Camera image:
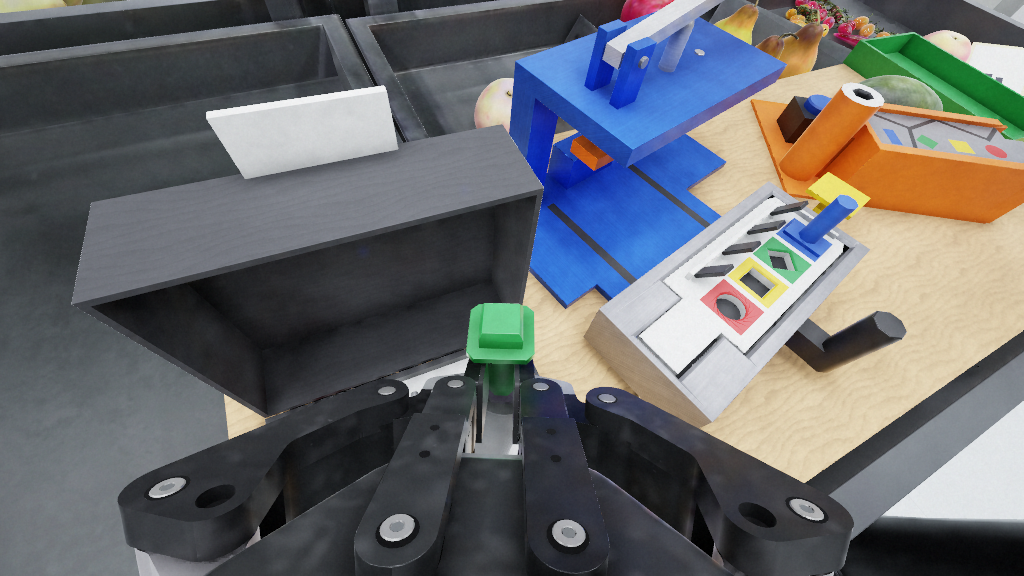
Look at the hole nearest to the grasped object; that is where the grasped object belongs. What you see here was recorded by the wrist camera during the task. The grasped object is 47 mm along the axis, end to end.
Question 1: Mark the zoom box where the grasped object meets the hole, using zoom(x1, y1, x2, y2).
zoom(440, 310, 570, 440)
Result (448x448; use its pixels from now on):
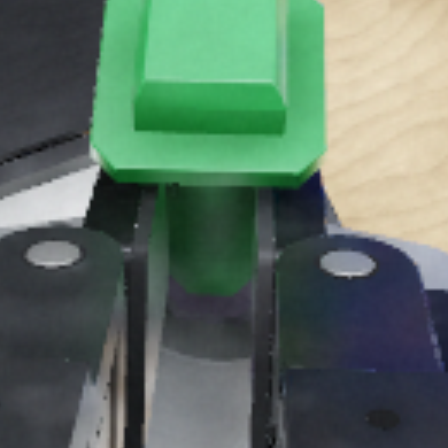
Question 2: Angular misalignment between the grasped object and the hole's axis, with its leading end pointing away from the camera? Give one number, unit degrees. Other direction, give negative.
10.7
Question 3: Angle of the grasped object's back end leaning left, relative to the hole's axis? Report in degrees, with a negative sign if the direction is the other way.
8.3
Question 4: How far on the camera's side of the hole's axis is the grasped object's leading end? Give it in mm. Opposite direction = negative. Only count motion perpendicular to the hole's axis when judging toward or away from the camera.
0.2
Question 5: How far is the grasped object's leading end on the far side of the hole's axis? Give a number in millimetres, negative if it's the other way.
-0.2
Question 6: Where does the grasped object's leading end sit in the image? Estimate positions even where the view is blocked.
(213, 246)
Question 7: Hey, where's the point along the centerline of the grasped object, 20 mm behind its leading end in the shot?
(212, 165)
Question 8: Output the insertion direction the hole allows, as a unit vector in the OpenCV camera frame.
[-0.20, 0.73, 0.65]
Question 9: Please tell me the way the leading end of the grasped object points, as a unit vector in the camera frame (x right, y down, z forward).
[-0.02, 0.65, 0.76]
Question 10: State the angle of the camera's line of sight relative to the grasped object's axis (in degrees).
26.7
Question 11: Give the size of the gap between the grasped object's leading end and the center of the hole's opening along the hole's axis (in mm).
2.5
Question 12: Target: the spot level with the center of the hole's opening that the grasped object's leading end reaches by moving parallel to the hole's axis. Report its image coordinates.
(209, 258)
